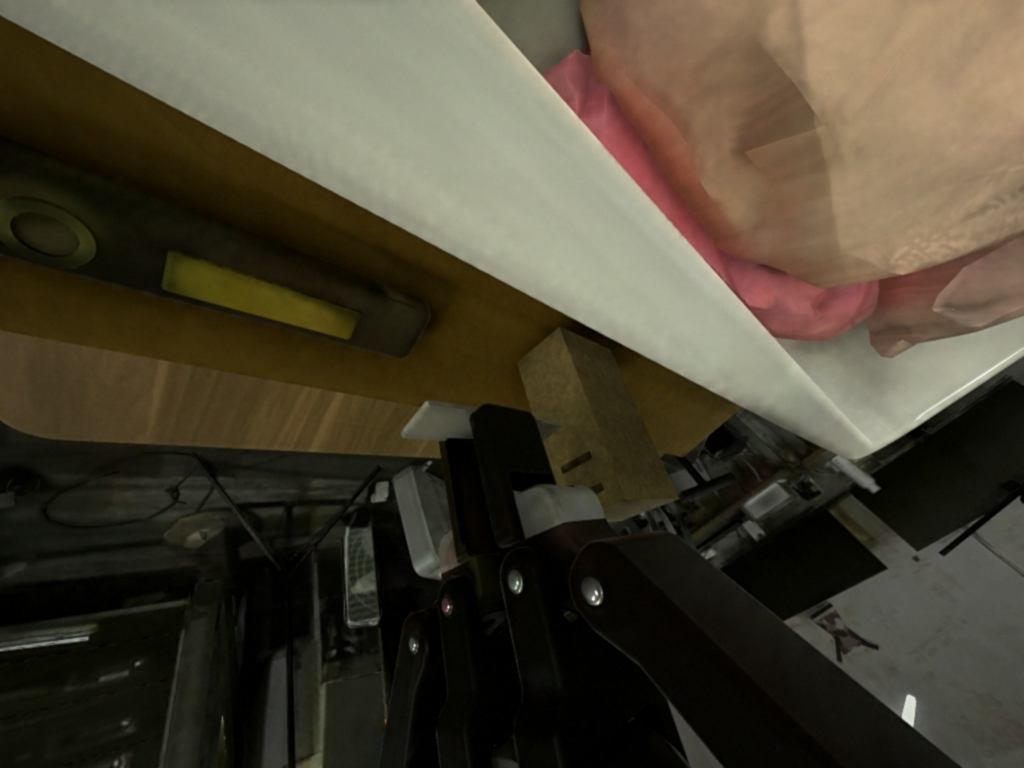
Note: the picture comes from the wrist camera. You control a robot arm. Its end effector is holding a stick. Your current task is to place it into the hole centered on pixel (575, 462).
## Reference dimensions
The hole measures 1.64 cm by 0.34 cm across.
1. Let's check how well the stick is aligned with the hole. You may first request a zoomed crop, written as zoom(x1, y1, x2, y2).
zoom(390, 360, 620, 590)
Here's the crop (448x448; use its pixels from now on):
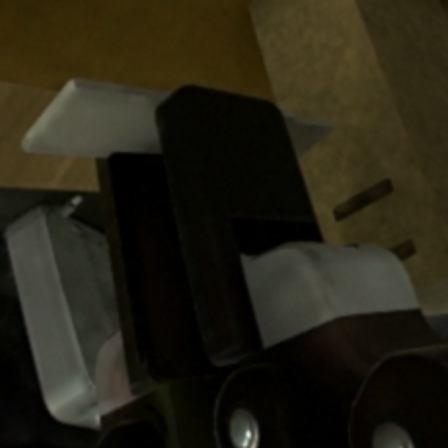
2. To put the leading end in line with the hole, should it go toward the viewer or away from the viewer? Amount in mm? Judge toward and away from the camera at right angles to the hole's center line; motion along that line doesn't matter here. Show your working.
Leading end at (313, 142), hole at (362, 200)
Gap along the axis ≈ 21.0 mm
Pushed straight in, it lands at (380, 153)
Its miss has a component of 13.6 px toward the viewer
Scale that way ≈ 3.91 px/mm
Offset = 13.6 / 3.91 = 3.5 mm
=> 3.5 mm away
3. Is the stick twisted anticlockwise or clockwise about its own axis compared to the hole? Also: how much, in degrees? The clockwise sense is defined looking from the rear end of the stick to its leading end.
7° anticlockwise
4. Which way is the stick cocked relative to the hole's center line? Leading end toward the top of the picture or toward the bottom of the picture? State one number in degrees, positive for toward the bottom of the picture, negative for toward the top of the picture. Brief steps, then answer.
Leading end at (313, 142)
50 mm back along its center line: (83, 118)
If it were straight, that would be at (81, 104)
The difference has a component of 13.7 px toward the bottom of the picture
At about 7.07 px/mm, that's 13.7 / 7.07 = 1.9 mm
Its rear end leans asin(1.9 / 50) = 2° that way, so its leading end points toward the top of the picture
=> -2
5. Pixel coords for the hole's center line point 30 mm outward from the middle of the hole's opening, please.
(260, 190)
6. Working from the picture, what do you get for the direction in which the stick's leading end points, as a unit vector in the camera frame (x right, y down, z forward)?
[0.72, 0.16, 0.67]
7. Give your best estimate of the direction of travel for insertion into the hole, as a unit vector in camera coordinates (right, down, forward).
[0.73, 0.20, 0.65]
